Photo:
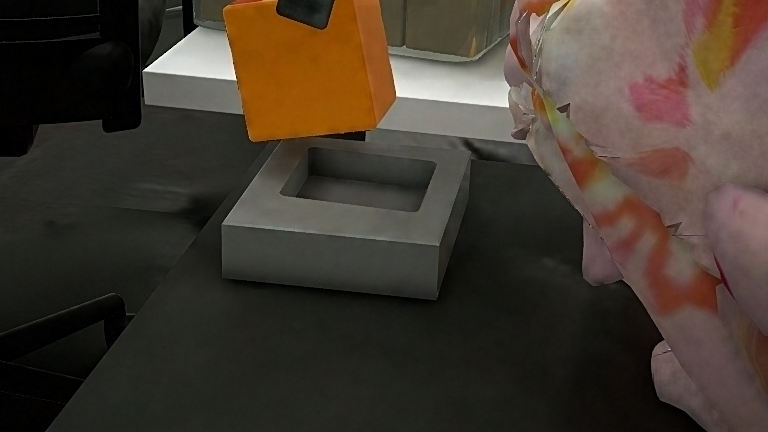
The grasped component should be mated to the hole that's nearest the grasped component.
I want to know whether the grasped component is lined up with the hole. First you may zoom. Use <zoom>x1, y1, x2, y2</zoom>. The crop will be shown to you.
<zoom>130, 0, 530, 400</zoom>
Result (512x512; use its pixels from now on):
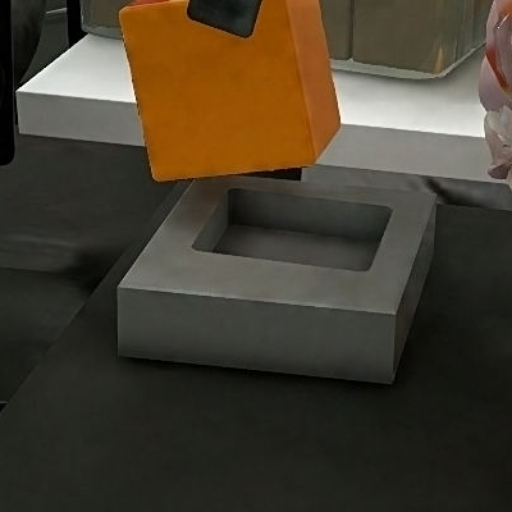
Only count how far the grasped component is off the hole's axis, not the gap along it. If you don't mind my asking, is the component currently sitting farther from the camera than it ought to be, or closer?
farther
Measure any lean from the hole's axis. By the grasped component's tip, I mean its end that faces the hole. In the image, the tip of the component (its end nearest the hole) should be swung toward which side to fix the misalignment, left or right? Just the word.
left
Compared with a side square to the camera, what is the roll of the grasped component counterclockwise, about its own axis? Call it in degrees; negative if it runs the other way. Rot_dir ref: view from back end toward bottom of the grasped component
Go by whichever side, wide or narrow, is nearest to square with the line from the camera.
-13
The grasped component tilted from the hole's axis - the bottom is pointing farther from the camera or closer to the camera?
Closer
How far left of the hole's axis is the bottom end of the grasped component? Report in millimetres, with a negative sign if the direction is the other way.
15.0
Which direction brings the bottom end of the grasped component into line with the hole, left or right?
Right
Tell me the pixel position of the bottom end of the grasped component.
(250,156)
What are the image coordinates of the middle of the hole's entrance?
(295,227)
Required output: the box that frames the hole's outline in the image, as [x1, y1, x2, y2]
[185, 188, 396, 271]
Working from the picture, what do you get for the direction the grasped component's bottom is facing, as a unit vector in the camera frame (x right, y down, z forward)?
[0.16, 0.95, 0.26]
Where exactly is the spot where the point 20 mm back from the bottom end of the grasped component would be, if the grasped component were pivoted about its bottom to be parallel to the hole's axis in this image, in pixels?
(251,97)
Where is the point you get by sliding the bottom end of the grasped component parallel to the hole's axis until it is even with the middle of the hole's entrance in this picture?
(249,199)
